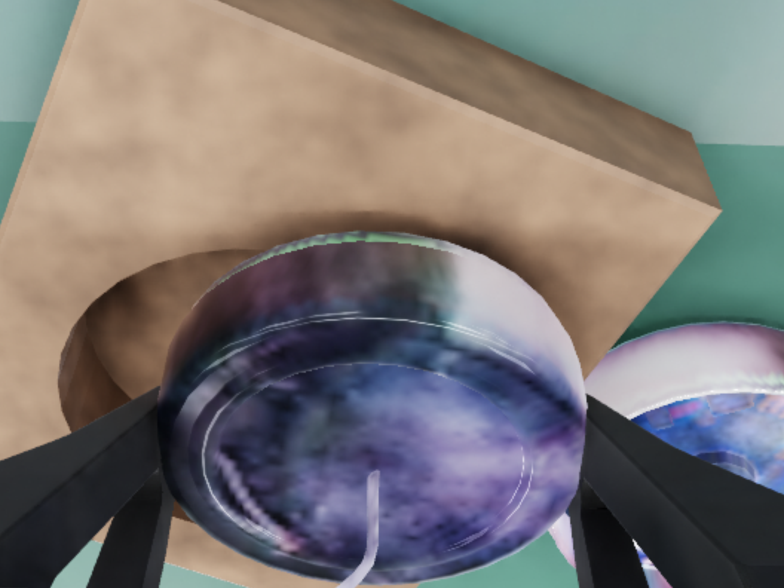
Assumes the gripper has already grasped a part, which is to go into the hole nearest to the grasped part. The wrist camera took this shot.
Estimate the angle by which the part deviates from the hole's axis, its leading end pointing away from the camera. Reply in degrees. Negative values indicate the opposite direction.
-3
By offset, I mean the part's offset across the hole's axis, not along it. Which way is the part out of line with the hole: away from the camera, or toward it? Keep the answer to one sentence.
It is out of line toward the camera.
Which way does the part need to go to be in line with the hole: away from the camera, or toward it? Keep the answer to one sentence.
It needs to go away from the camera.
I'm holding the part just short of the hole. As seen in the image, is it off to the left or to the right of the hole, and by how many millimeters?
To the right, 17.9 mm
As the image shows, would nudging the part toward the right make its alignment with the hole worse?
Yes
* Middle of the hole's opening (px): (259, 406)
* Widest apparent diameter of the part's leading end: 396 px
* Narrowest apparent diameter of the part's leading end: 267 px
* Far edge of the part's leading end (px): (357, 498)
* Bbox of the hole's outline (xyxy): [59, 249, 459, 535]
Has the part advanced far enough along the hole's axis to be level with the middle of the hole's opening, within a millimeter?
No
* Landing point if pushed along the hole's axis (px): (372, 354)
